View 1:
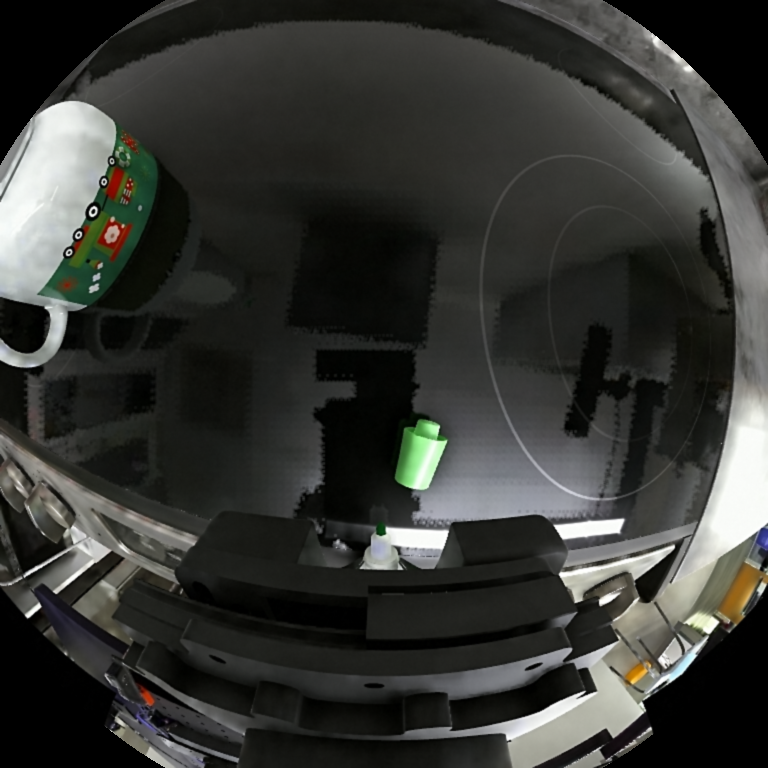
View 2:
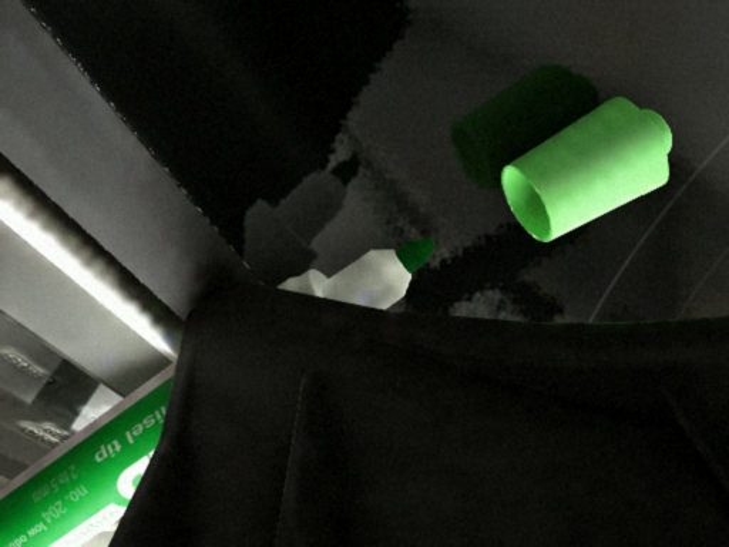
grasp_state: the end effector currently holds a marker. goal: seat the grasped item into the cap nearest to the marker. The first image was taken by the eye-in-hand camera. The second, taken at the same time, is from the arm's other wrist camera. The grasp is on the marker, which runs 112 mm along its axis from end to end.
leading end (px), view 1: [380, 522]
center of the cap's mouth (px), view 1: [411, 481]
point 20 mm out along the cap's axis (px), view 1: [399, 519]
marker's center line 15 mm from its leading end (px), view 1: [381, 547]
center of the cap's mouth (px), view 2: [526, 204]
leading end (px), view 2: [433, 241]
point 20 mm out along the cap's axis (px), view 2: [431, 258]
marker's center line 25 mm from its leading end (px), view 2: [310, 327]
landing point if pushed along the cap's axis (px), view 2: [540, 180]
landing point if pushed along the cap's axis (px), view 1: [392, 482]

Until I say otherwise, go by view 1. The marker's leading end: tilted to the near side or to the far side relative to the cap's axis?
near side

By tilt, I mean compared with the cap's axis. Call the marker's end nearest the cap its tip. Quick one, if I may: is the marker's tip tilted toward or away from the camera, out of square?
Toward

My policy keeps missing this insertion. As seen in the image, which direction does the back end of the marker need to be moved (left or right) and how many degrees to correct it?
Left, 13 degrees

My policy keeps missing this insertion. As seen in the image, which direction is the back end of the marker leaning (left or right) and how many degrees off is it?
Right, 13 degrees

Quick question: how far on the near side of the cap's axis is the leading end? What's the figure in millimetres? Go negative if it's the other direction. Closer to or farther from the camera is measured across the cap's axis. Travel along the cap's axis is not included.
+7.5

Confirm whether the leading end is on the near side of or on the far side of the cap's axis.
near side

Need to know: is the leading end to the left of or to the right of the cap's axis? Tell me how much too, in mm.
7.7 mm left

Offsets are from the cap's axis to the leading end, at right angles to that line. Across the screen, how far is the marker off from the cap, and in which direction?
7.7 mm to the left

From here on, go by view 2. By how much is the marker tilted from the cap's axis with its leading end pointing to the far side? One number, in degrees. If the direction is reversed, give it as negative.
-16
